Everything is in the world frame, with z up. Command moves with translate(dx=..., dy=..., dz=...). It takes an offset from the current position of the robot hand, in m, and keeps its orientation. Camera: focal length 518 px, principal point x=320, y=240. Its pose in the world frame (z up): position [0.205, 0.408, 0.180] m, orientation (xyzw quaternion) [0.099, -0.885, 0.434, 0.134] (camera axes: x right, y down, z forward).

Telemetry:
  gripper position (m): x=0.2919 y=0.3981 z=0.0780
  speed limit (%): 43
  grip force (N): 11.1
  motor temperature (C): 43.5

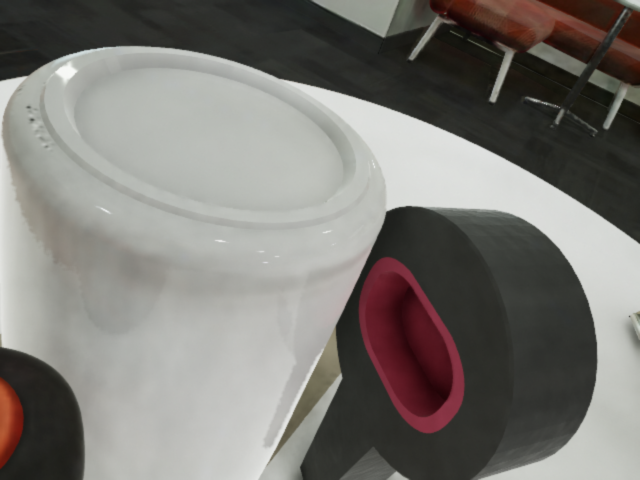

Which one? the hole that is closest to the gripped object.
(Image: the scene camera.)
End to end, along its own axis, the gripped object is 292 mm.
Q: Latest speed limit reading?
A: 43%

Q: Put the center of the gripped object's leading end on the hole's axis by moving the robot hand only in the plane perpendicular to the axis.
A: translate(dx=0.0074, dy=-0.0155, dz=-0.0072)
